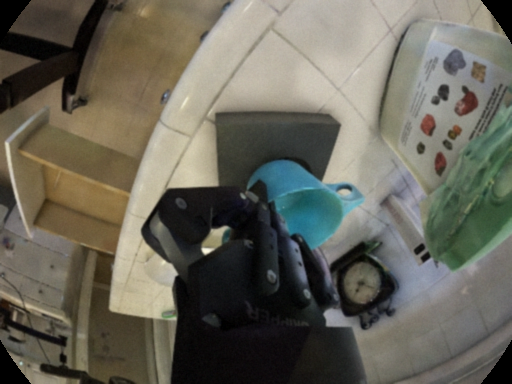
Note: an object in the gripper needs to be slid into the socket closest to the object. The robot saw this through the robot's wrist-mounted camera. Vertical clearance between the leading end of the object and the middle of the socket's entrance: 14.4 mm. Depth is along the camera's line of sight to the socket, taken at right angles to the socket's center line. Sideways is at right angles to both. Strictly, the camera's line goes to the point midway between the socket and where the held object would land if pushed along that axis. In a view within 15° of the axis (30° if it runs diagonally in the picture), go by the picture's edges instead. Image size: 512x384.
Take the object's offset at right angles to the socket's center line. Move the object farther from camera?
Yes
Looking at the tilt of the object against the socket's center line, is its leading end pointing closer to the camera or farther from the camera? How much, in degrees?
3° farther
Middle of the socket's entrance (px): (283, 183)
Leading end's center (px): (277, 184)
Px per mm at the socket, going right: 0.8
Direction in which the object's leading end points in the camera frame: [-0.19, -0.65, 0.73]
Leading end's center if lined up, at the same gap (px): (286, 191)
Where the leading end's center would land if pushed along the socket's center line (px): (273, 176)
